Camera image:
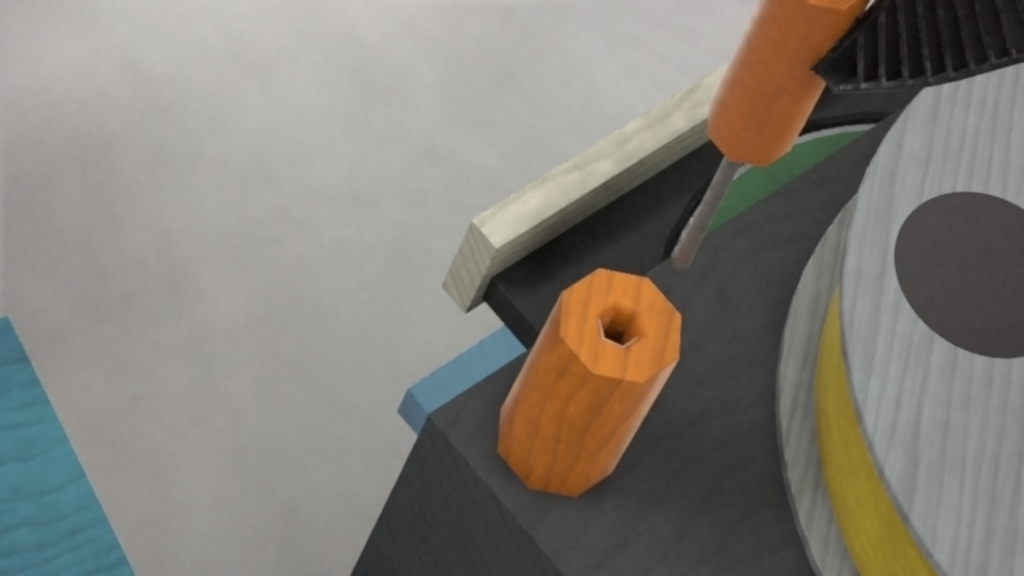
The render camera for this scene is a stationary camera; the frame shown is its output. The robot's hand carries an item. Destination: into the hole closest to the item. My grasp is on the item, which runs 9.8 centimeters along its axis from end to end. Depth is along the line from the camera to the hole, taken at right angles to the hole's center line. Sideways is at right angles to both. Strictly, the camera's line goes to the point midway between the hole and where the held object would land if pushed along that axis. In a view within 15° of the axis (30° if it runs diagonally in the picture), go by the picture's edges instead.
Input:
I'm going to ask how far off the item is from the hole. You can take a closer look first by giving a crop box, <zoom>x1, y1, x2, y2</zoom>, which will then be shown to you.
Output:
<zoom>470, 160, 760, 450</zoom>
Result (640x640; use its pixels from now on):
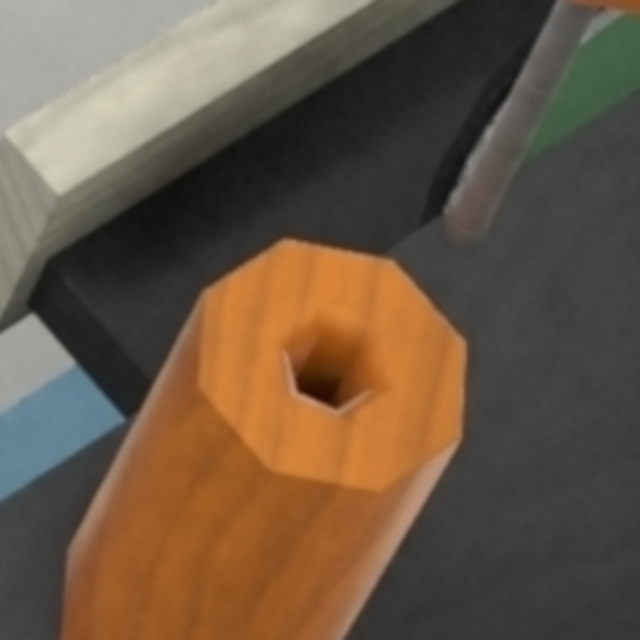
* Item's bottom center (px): (462, 231)
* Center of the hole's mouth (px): (332, 364)
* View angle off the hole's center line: 34 degrees
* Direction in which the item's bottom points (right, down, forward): [-0.19, 0.45, 0.87]
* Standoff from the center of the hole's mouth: 14.6 mm
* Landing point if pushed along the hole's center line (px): (410, 323)
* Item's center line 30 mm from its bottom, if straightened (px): (576, 31)

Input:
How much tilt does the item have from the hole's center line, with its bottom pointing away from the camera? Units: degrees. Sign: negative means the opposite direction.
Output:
5

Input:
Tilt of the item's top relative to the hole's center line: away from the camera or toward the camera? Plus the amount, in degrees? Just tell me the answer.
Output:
Toward, 5 degrees

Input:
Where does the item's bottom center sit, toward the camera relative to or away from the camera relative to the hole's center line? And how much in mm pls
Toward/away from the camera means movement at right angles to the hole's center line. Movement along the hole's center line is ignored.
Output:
Away, 7.2 mm

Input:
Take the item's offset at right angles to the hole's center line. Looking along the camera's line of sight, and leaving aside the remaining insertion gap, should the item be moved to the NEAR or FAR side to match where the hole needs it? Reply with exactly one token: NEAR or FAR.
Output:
NEAR

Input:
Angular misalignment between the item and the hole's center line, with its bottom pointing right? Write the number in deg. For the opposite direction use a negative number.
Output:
1
